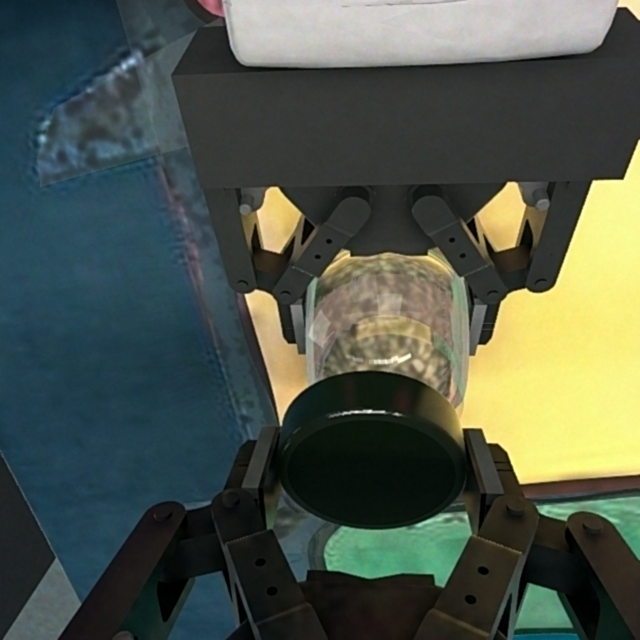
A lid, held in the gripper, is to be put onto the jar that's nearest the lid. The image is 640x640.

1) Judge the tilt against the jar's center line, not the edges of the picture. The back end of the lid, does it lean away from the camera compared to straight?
Yes
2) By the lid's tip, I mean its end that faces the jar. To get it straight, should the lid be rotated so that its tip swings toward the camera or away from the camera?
Away from the camera
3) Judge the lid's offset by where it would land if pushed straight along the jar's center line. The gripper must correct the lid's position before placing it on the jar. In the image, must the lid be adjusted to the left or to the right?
To the right
